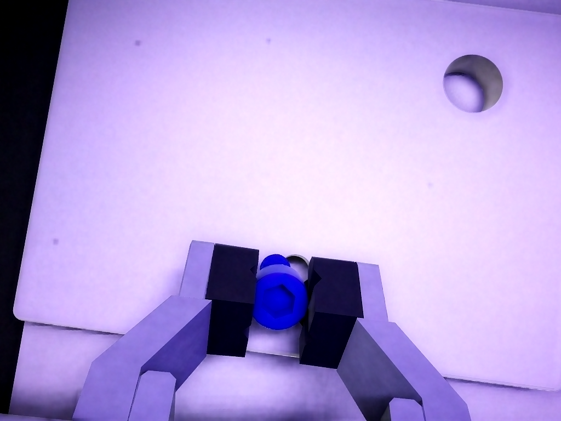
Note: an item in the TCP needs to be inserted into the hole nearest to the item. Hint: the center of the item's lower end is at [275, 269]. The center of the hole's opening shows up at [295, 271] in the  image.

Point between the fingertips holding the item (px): [280, 267]

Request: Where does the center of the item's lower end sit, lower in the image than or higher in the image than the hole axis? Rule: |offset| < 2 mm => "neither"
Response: neither

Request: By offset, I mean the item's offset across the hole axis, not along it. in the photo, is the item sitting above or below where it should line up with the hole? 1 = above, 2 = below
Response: 1
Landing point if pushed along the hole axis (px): [275, 268]

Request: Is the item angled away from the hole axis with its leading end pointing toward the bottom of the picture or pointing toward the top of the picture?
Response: Up

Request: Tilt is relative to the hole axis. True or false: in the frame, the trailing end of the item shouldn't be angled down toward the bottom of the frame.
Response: True

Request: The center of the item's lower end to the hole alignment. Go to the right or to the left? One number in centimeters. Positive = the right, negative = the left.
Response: 0.5

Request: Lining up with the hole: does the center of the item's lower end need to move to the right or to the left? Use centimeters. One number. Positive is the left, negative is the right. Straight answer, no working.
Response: -0.5

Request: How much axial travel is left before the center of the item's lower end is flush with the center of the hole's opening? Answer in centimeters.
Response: Unclear from nearly end-on: roughly 0.1 to 1.7 cm. A look from the side would settle it.
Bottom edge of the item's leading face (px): [275, 284]

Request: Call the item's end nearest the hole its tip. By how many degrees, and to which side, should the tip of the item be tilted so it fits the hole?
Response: 2° to the right

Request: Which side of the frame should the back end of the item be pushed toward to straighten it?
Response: Left
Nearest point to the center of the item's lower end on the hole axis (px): [295, 271]
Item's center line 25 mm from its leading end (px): [279, 296]
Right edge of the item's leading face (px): [290, 268]
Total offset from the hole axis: 0.5 cm
